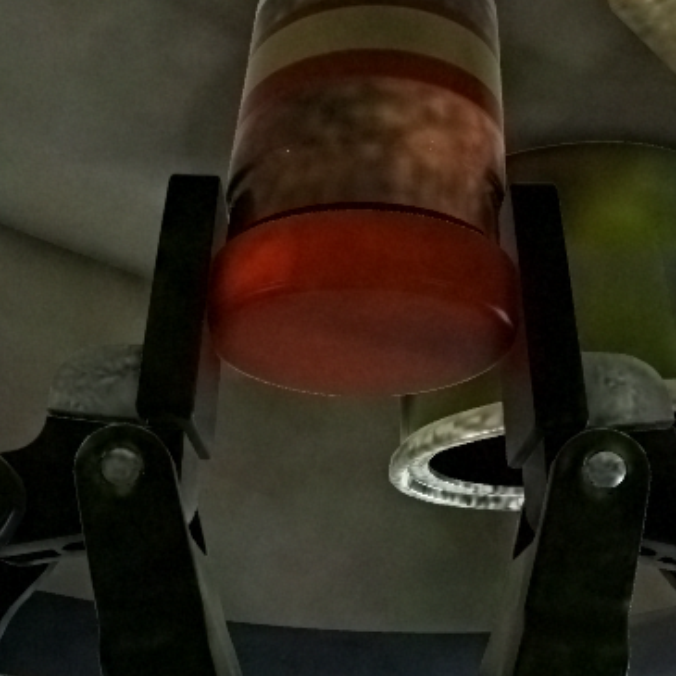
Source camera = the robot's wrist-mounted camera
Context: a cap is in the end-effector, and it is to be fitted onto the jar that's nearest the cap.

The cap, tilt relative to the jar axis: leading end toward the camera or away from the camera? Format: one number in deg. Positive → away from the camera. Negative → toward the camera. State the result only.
1

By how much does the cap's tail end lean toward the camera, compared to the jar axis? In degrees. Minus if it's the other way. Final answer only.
1

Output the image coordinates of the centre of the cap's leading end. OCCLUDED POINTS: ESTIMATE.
(362, 283)

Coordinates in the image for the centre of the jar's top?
(361, 269)

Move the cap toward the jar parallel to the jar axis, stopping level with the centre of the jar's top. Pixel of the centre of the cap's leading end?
(362, 268)

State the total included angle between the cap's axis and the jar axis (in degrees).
1°
